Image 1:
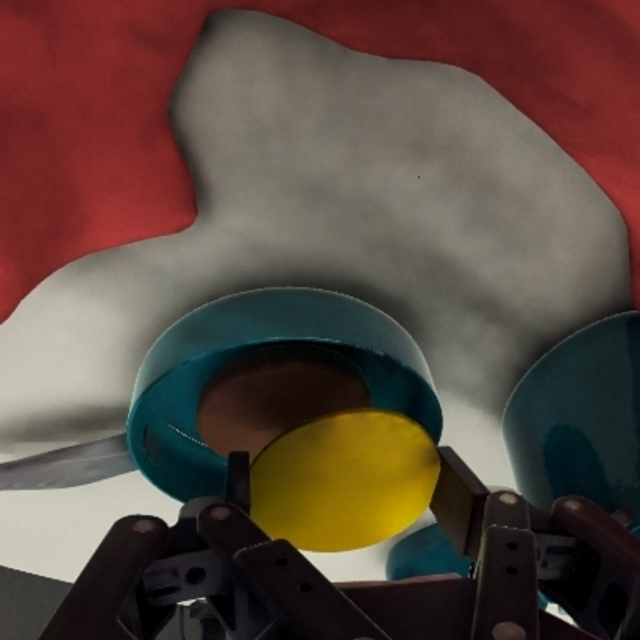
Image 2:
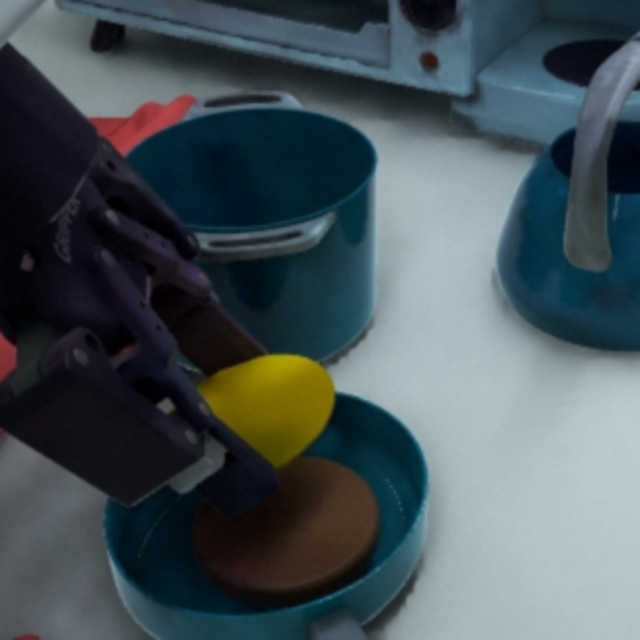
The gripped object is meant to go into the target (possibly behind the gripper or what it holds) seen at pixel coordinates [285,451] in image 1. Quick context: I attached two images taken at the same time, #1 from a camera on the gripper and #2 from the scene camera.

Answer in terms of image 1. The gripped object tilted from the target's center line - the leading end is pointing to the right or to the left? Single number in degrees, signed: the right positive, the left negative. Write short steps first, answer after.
Leading end at (343, 486)
10 mm back along its center line: (348, 509)
If it were straight, that would be at (346, 514)
The difference has a component of 1.3 px to the right
At about 3.15 px/mm, that's 1.3 / 3.15 = 0.4 mm
Its tail end leans asin(0.4 / 10) = 2° that way, so its leading end points to the left
=> -2
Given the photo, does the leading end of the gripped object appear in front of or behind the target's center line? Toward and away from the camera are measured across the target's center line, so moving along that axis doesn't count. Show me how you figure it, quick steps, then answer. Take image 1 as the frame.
Image 1: leading end at (343, 486), target at (285, 451)
Image 2: leading end at (246, 421), target at (270, 490)
Let g be the gap along the axis, d the offset away from image 1's camera, and s the offset to the right in image 1
s ≈ 18.7 mm
In image 1 it looks 12.7 mm out along the axis: 0.84 g + 0.54 d - 0.03 s = 12.7
In image 2 it looks -6.1 mm across the axis (right is positive): 0.99 d - 0.12 s = -6.1
Solving: g = 18.3 mm, d = -3.9 mm
=> In front
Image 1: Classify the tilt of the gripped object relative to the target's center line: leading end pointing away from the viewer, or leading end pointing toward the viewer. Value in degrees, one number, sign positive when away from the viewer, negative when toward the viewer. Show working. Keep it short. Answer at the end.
Leading end at (343, 486)
10 mm back along its center line: (348, 509)
If it were straight, that would be at (346, 514)
The difference has a component of 3.4 px toward the viewer
At about 1.36 px/mm, that's 3.4 / 1.36 = 2.5 mm
Its tail end leans asin(2.5 / 10) = 14° that way, so its leading end points away from the viewer
=> +14
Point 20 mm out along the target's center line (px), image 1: (288, 501)
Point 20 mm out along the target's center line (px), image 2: (266, 448)
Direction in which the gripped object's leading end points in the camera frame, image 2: [0.20, 0.83, 0.52]
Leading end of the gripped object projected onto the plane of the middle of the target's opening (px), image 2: (250, 459)
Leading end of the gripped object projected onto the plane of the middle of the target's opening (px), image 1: (337, 440)
